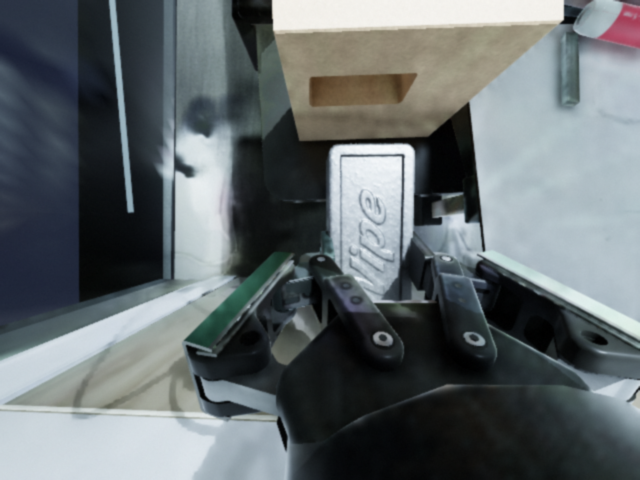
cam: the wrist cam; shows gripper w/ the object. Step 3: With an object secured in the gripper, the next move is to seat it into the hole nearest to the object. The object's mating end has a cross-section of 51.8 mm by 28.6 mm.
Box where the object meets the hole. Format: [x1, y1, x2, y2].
[140, 20, 500, 380]
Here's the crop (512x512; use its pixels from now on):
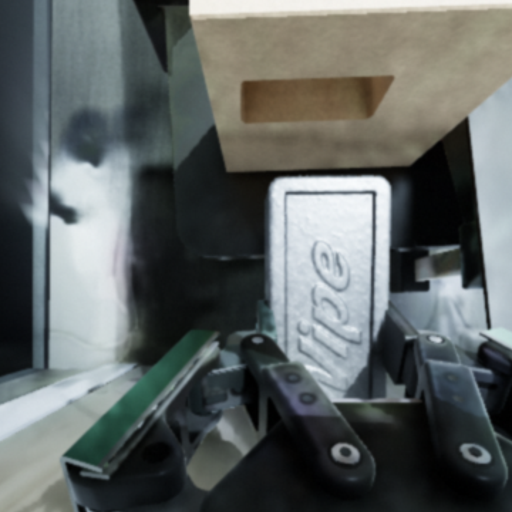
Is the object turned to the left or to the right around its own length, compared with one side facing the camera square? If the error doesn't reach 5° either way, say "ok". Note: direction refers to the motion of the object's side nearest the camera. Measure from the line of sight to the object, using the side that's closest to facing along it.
Right
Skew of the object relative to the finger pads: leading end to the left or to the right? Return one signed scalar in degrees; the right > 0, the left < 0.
0
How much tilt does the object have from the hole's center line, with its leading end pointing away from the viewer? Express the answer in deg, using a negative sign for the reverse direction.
-2
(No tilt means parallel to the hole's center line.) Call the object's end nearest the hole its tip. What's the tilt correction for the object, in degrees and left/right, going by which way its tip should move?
2° left
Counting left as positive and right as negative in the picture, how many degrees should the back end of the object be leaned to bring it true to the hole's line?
-2°
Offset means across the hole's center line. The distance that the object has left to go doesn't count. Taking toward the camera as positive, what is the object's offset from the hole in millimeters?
-28 mm
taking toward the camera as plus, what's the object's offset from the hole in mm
-28 mm
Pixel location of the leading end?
[323, 182]
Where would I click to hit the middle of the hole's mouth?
[311, 102]
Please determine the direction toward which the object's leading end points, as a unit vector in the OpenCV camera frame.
[-0.01, -1.00, -0.07]
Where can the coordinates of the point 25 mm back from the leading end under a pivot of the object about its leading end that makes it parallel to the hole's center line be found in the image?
[324, 238]
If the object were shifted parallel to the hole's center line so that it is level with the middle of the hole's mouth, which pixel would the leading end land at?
[322, 134]
